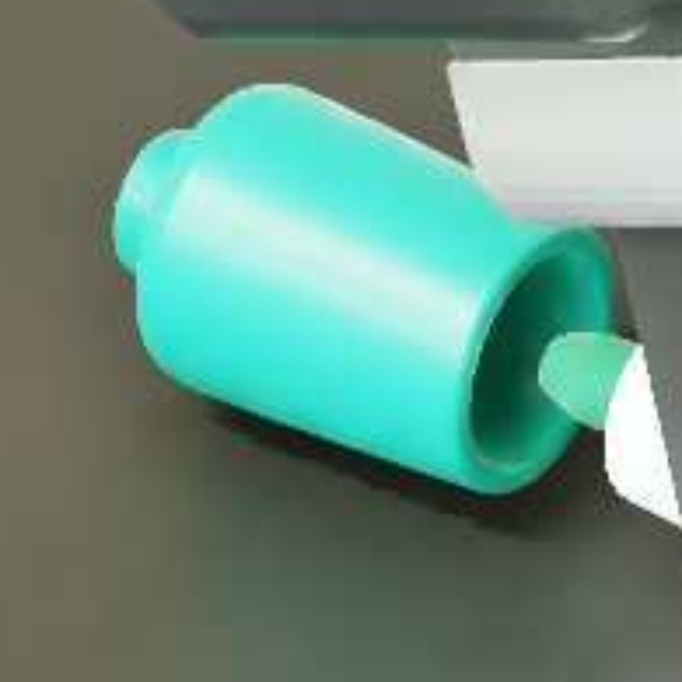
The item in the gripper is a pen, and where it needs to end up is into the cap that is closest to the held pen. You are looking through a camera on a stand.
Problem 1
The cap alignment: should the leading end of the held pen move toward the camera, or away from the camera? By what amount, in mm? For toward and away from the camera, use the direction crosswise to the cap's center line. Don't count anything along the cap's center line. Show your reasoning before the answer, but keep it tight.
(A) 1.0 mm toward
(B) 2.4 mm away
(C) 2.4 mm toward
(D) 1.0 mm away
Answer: Leading end at [553, 361], cap at [538, 359]
Gap along the axis ≈ 2.3 mm
Pushed straight in, it lands at [520, 349]
Its miss has a component of 21.1 px toward the camera
Scale that way ≈ 8.73 px/mm
Offset = 21.1 / 8.73 = 2.4 mm
Answer: B

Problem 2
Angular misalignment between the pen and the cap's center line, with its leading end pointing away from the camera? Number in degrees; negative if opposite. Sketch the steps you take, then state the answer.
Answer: If it were straight, the pen would be seen about 61° from end-on
It's seen about 62° from end-on
Its back end leans 62 - 61 = 1° away from the camera, so its leading end points toward the camera
Answer: -1

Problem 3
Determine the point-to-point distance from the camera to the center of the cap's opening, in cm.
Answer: 44.8 cm

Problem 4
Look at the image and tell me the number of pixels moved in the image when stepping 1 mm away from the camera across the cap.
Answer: 8.7

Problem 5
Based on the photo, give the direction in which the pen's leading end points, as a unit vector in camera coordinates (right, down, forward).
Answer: [-0.84, -0.33, 0.43]

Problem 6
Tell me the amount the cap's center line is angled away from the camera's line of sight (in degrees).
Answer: 61°

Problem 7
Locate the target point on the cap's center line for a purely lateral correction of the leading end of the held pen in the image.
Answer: [571, 372]

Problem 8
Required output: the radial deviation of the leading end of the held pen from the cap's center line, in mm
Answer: 2.4 mm
